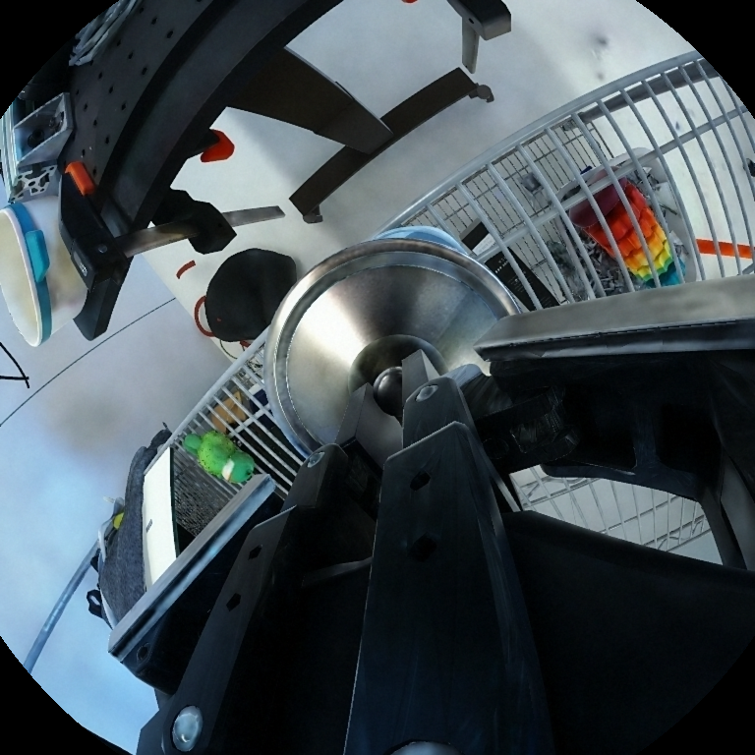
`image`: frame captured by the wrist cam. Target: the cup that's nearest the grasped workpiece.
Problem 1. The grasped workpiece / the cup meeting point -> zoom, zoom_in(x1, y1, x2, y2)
zoom_in(140, 150, 560, 570)
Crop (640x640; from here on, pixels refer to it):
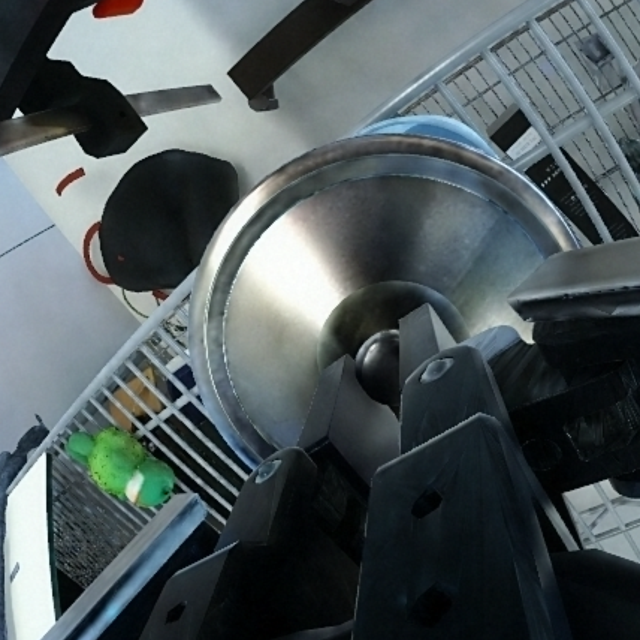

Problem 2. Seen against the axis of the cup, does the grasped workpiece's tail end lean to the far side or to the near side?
near side

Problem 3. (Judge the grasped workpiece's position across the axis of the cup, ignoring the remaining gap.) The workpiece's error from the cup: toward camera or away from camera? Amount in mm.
Away from camera, 27 mm.

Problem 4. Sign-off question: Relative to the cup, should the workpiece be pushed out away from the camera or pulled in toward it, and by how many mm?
In toward the camera, 27 mm

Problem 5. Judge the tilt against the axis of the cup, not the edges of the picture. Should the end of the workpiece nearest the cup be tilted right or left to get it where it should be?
right

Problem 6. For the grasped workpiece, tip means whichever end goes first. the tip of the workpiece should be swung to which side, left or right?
right

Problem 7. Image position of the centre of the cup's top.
(414, 223)

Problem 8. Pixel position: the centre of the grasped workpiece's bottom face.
(394, 350)

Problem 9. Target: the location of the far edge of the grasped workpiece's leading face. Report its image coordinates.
(349, 490)

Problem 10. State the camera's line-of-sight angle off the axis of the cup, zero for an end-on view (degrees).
19

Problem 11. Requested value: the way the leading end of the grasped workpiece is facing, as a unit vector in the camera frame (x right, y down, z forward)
[0.04, -0.35, 0.93]

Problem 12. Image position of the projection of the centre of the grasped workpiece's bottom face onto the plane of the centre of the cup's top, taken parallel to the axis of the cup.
(402, 322)
